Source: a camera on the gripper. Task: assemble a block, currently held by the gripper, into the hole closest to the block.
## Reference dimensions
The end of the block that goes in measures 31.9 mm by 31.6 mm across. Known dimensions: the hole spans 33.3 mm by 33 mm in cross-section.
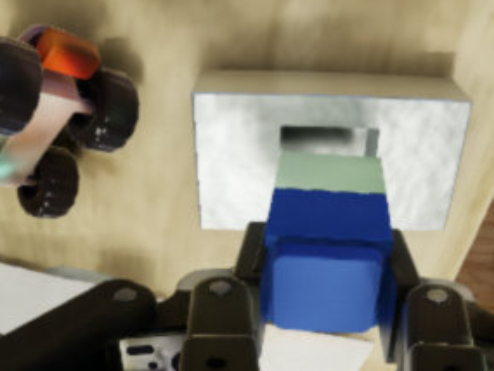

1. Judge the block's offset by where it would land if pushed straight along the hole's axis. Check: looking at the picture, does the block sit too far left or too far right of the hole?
Too far left
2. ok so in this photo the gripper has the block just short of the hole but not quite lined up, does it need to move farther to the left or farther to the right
farther to the right
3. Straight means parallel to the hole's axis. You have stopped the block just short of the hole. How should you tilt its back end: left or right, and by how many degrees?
Right, 6°
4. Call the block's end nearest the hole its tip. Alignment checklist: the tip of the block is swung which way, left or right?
right
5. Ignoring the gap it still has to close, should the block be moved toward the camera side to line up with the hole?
Yes
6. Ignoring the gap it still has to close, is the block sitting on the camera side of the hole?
No
